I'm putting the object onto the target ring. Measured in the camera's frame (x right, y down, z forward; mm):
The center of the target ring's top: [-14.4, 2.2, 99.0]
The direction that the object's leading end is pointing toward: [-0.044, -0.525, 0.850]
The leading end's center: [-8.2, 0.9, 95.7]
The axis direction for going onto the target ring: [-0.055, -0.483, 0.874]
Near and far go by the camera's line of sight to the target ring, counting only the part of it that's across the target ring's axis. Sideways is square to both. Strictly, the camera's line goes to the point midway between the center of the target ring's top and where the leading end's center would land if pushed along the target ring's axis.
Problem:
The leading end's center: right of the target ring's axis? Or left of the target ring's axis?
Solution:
Right
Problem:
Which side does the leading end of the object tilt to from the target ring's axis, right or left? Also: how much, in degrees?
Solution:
0°
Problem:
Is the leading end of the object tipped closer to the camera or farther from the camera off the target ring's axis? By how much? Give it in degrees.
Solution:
Closer, 3°
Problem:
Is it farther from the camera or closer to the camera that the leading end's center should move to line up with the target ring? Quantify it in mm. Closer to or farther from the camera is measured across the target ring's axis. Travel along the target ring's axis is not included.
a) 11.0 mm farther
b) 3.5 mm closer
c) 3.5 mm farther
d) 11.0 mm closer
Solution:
c
